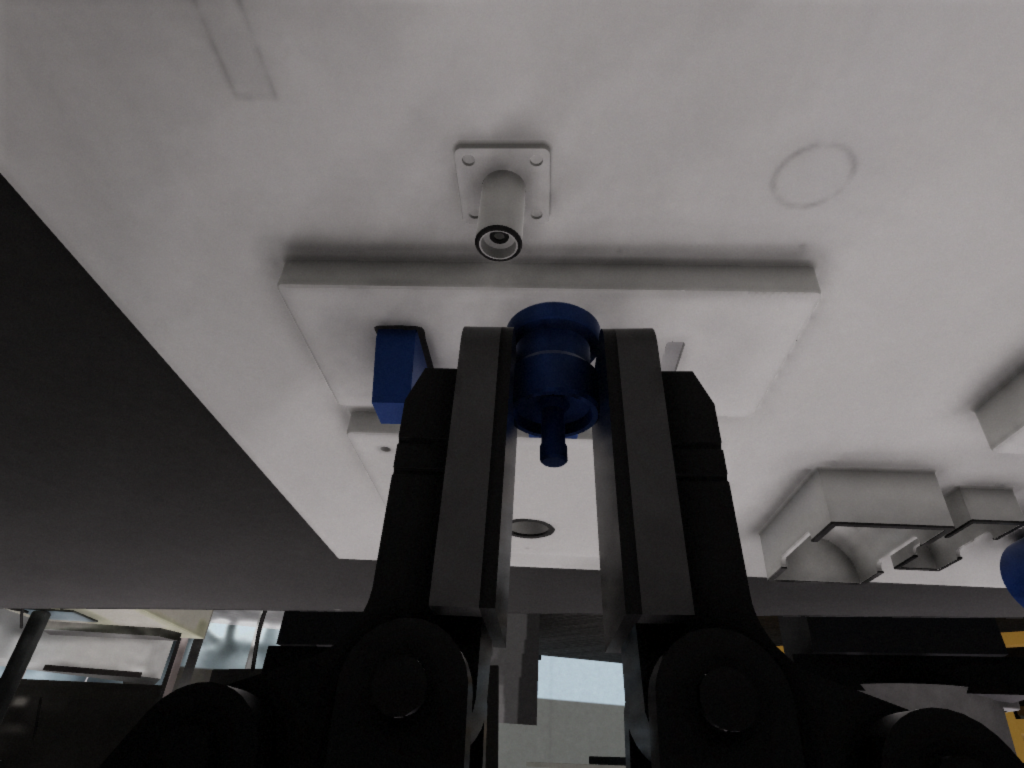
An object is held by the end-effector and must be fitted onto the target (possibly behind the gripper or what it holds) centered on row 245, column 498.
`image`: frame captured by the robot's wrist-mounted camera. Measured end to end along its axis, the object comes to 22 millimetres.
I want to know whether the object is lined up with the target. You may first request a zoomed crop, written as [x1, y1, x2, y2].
[450, 100, 860, 510]
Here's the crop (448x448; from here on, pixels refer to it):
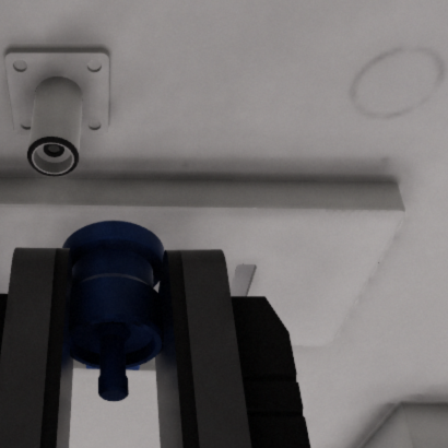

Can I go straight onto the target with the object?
Not yet. Move the object 0.97 cm left and 0.34 cm away from the camera. Then push it straight on.
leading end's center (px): (112, 252)
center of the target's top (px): (52, 158)
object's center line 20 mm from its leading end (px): (112, 380)
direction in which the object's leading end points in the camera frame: [0.04, -0.83, 0.56]
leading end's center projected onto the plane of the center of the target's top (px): (114, 146)
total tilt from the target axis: 0.9°
